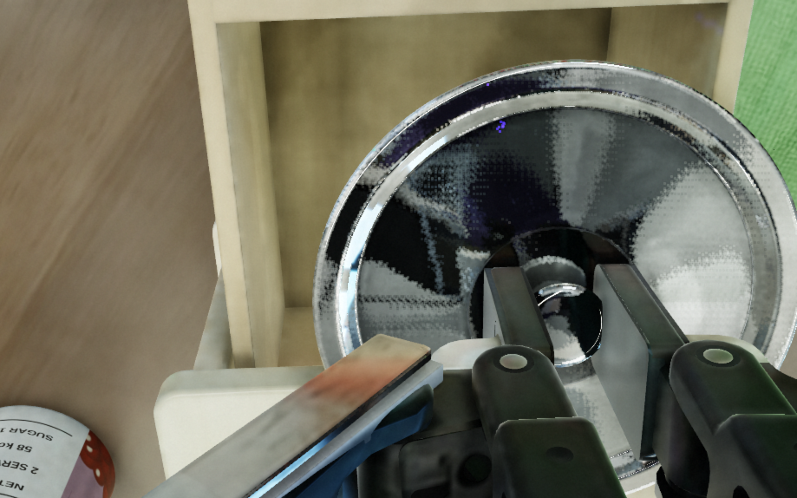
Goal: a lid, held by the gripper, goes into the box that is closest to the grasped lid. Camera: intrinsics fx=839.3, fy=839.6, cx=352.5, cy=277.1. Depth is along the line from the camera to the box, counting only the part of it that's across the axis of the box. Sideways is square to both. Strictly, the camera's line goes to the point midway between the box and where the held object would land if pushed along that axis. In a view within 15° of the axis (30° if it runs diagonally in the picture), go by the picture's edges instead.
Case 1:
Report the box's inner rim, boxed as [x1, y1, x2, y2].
[214, 1, 730, 456]
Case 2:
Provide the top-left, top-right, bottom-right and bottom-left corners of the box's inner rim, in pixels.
(214, 22), (730, 1), (653, 443), (264, 456)
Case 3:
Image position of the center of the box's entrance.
(463, 261)
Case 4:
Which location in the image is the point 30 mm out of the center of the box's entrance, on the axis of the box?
(481, 332)
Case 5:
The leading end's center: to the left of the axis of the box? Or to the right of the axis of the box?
right
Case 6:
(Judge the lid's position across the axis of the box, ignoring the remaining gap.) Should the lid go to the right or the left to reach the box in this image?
The left
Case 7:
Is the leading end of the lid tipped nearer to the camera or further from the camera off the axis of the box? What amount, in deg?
further, 7.5°
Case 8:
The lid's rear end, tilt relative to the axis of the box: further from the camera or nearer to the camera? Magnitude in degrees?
nearer, 7.5°
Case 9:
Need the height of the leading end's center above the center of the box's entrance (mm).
23 mm
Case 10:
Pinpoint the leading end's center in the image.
(551, 302)
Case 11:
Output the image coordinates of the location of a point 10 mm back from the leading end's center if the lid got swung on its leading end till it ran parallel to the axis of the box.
(562, 328)
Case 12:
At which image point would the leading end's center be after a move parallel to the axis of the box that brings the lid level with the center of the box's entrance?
(530, 252)
